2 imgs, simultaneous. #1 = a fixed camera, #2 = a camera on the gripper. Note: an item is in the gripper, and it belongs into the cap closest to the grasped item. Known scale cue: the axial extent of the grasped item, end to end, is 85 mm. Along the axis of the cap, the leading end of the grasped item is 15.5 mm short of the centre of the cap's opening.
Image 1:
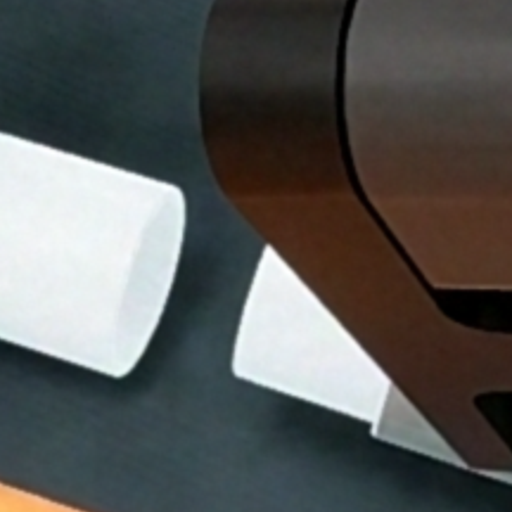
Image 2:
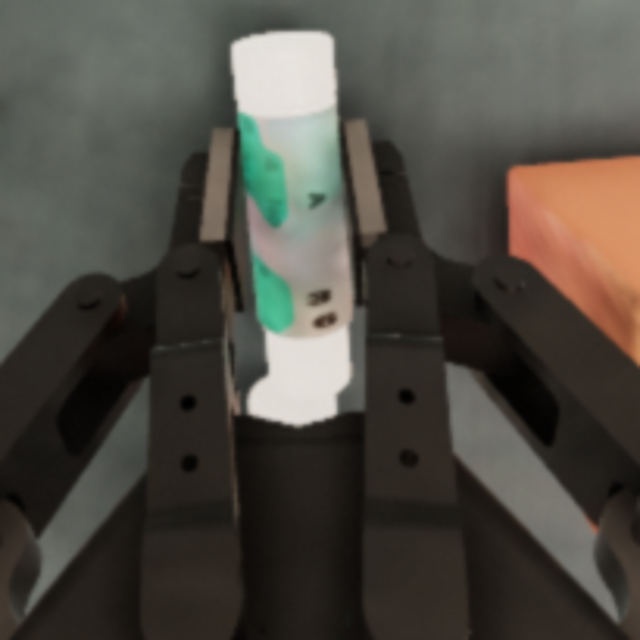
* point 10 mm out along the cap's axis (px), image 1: (227, 308)
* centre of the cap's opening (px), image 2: (291, 398)
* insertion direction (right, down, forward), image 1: [-0.93, -0.32, 0.20]
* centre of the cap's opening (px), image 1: (148, 283)
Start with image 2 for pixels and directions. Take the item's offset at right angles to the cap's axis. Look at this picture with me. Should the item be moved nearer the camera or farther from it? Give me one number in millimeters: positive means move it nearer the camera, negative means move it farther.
-11.3 mm
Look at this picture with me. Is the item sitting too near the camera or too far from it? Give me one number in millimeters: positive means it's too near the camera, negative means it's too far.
+11.3 mm
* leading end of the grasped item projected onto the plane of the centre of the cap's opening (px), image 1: (134, 246)
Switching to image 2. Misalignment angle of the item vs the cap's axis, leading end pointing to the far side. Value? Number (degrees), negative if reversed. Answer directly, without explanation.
-2
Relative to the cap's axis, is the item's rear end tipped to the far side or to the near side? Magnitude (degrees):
far side, 2°
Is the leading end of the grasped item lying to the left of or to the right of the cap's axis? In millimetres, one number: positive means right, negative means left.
5.2
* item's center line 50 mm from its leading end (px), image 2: (293, 183)
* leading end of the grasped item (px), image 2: (309, 373)
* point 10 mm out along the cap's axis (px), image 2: (289, 365)
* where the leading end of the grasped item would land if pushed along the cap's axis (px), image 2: (313, 428)
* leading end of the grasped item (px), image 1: (264, 287)
